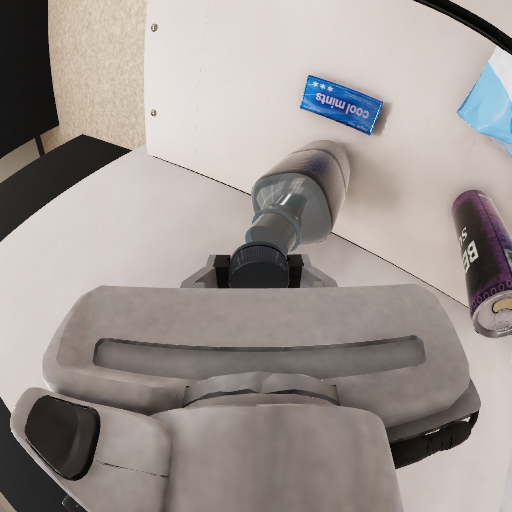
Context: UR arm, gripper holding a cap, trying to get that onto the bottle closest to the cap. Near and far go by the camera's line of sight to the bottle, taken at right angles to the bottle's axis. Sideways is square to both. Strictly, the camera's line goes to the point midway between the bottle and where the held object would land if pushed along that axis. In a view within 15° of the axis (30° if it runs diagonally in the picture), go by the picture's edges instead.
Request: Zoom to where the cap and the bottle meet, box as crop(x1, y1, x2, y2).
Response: crop(220, 200, 320, 300)
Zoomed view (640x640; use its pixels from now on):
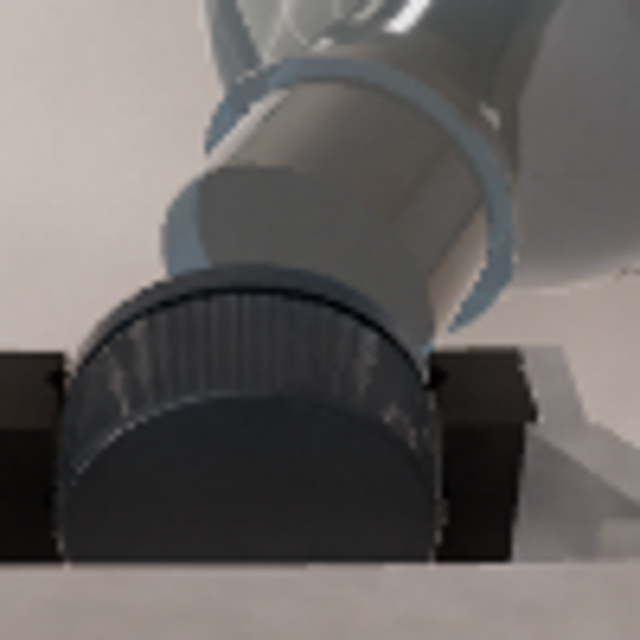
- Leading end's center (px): [247, 413]
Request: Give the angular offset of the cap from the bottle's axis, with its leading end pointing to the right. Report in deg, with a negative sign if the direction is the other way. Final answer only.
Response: -22
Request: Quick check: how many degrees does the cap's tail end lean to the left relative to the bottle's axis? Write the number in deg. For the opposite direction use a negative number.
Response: -22
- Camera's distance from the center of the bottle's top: 17.6 cm
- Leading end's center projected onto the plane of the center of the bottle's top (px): [296, 342]
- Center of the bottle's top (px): [293, 290]
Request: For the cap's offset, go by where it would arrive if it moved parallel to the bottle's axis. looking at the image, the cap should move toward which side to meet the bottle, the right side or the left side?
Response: the left side
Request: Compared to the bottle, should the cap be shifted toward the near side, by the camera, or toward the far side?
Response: Toward the near side, 6.6 mm.
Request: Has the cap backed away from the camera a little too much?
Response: Yes
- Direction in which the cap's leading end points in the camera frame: [0.00, -0.63, 0.77]
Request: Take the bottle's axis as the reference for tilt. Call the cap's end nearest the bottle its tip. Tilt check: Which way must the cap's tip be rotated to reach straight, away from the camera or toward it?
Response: The tip must be rotated 16° toward the camera.
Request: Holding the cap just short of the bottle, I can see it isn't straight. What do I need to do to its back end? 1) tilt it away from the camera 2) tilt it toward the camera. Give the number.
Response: 1
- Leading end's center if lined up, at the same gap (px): [243, 360]
